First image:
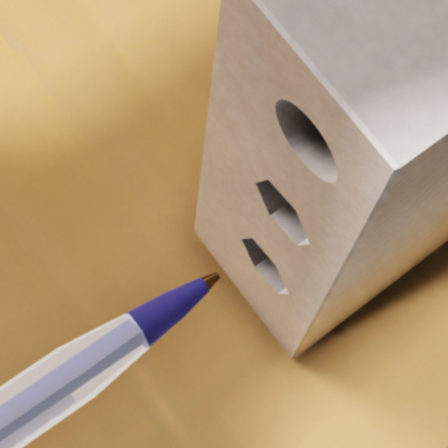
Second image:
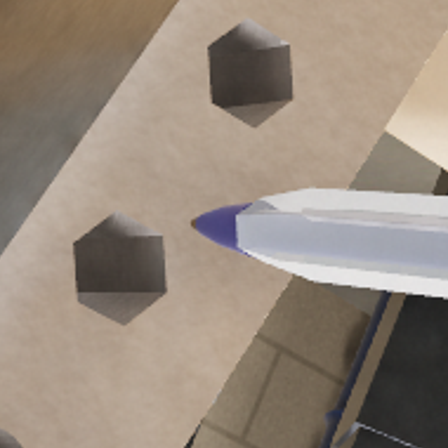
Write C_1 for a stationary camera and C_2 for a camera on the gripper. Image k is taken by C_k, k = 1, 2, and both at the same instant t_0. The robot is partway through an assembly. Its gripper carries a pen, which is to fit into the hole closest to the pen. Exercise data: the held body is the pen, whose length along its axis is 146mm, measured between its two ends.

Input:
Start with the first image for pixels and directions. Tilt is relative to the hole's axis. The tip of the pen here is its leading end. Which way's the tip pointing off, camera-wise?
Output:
Away from the camera.
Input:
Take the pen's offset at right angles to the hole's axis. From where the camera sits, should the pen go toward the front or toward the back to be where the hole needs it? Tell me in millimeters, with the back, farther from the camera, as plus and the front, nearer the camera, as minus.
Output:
-4.5 mm
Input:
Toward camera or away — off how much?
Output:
4.5 mm away from the camera.
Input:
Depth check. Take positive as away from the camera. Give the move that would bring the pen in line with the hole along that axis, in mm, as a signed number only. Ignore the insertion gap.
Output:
-4.5
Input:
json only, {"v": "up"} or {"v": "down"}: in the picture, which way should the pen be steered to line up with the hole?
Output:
{"v": "up"}
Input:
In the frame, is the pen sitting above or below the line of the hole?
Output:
Below
